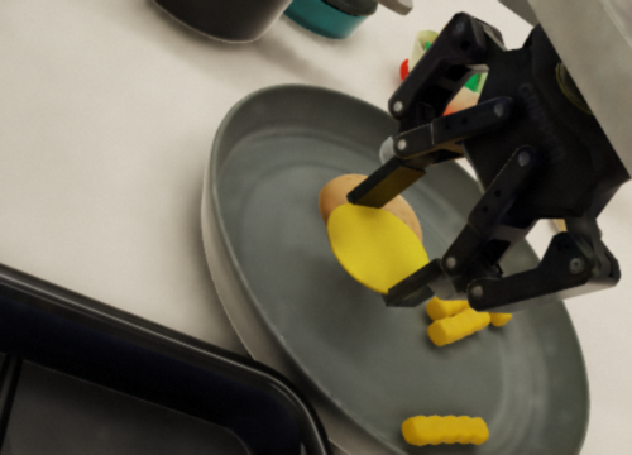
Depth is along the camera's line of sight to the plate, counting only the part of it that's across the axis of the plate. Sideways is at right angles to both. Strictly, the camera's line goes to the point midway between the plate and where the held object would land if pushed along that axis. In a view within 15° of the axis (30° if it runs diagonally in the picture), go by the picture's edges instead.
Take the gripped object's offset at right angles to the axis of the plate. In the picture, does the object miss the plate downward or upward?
It misses upward in the picture.
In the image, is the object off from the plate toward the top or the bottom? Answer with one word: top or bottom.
top
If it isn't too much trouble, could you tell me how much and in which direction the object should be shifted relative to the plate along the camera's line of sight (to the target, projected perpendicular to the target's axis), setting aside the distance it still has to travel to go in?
25.8 mm away from the camera
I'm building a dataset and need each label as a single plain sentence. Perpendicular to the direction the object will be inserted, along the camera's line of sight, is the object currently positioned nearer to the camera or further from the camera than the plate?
It is positioned nearer to the camera.
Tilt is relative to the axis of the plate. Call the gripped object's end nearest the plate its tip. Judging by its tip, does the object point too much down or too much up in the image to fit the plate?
up
